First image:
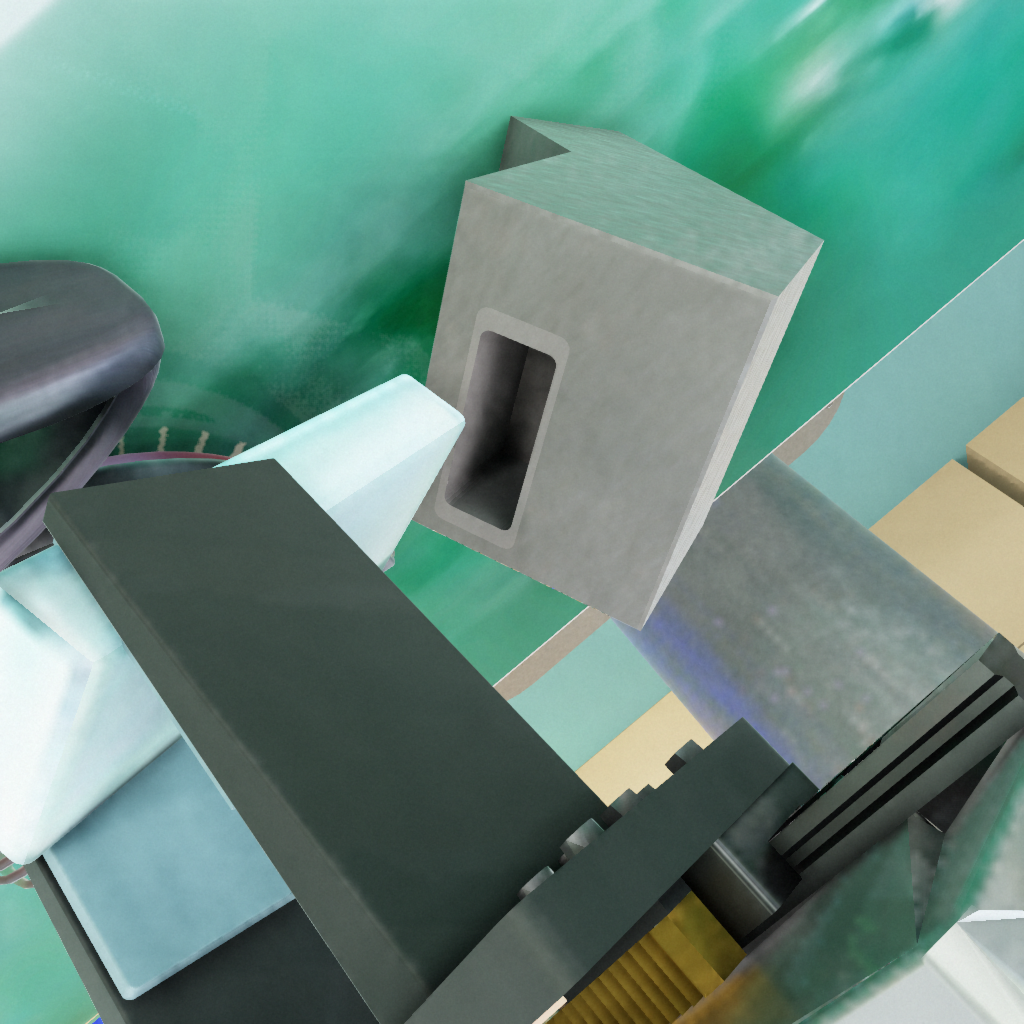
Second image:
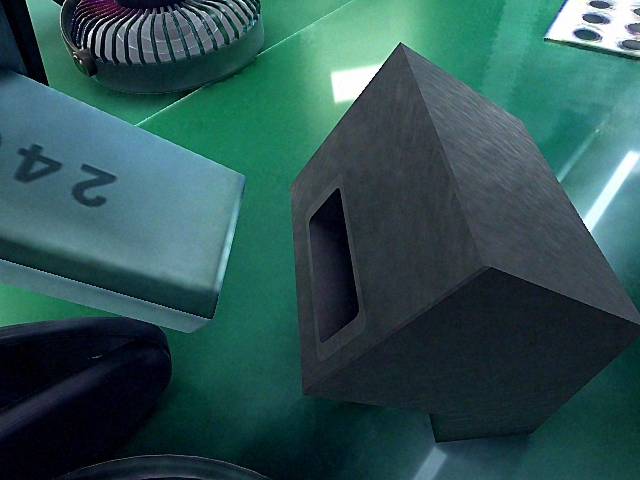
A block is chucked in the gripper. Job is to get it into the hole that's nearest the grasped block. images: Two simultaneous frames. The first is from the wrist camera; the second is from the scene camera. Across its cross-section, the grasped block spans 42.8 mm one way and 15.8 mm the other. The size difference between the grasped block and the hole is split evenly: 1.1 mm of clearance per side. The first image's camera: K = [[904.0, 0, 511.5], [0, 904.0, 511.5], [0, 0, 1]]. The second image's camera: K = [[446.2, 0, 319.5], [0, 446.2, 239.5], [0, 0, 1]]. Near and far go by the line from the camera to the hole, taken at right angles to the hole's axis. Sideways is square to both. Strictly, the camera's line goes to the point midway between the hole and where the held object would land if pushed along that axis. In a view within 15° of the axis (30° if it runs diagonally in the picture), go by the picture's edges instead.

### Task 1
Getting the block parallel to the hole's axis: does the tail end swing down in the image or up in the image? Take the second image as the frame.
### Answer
down

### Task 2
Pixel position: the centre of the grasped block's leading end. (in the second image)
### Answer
(222, 252)

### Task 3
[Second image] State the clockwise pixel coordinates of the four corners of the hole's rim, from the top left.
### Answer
(339, 185), (360, 314), (320, 345), (308, 220)

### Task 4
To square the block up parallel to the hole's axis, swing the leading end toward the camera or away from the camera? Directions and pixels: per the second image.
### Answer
away

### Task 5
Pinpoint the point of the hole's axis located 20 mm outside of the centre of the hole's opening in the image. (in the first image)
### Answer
(453, 470)

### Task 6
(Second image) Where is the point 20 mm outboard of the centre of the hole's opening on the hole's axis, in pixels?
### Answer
(267, 240)

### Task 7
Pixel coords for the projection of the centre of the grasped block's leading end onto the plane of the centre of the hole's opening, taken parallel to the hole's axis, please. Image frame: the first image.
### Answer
(462, 426)

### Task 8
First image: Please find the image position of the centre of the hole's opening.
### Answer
(496, 435)

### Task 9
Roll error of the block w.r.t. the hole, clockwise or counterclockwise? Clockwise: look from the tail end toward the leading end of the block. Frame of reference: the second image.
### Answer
clockwise

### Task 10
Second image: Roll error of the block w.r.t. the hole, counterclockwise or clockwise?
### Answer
clockwise

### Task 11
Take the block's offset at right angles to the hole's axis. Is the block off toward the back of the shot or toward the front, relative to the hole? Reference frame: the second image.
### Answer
Toward the back

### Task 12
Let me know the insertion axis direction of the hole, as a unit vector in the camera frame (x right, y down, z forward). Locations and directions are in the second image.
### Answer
[0.84, 0.29, 0.46]

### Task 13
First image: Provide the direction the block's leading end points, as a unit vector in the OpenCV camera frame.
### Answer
[0.39, -0.37, 0.84]

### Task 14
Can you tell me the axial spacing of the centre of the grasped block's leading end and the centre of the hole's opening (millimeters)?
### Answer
29.1

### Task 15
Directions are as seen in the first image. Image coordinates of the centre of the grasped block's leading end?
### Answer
(393, 476)

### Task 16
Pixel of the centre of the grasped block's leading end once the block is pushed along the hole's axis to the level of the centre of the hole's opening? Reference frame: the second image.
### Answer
(315, 279)

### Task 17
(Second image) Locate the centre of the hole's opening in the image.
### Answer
(330, 259)
